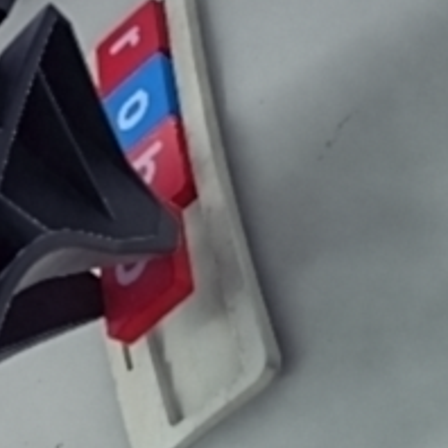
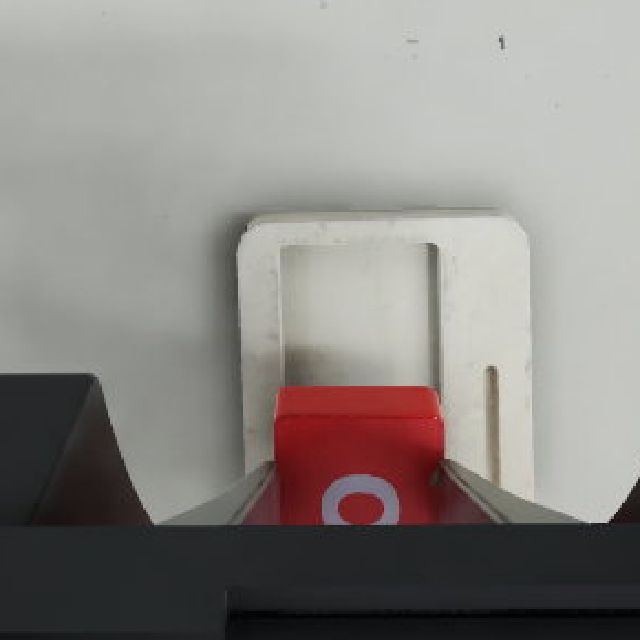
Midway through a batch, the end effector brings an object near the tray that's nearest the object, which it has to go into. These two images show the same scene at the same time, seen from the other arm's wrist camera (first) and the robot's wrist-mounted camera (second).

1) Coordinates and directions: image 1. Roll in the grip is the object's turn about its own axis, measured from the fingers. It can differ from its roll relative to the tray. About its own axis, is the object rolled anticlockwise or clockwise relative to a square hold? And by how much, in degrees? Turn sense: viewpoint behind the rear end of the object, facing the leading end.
0.6 degrees clockwise

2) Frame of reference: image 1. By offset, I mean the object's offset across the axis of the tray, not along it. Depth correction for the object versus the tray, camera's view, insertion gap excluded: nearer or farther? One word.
nearer

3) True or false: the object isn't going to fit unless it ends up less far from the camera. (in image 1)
True

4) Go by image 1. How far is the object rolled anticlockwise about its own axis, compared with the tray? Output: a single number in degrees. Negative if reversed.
-1.2

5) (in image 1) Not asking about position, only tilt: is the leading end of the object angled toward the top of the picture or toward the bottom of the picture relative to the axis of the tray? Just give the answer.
down

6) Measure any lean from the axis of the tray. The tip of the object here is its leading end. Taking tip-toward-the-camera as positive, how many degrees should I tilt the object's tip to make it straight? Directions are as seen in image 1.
-3.5 degrees
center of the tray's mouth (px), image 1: [179, 301]
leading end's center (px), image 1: [154, 276]
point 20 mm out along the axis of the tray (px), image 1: [136, 286]
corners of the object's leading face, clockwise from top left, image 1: [117, 263], [183, 205], [196, 291], [128, 349]
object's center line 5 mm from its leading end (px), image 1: [143, 271]
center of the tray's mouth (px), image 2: [363, 404]
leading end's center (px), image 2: [357, 461]
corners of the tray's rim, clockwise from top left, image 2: [277, 244], [440, 241], [448, 561], [287, 562]
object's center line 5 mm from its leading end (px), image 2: [358, 478]
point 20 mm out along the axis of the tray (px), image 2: [366, 461]
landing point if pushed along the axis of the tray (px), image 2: [356, 426]
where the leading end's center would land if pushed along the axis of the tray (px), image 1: [179, 286]
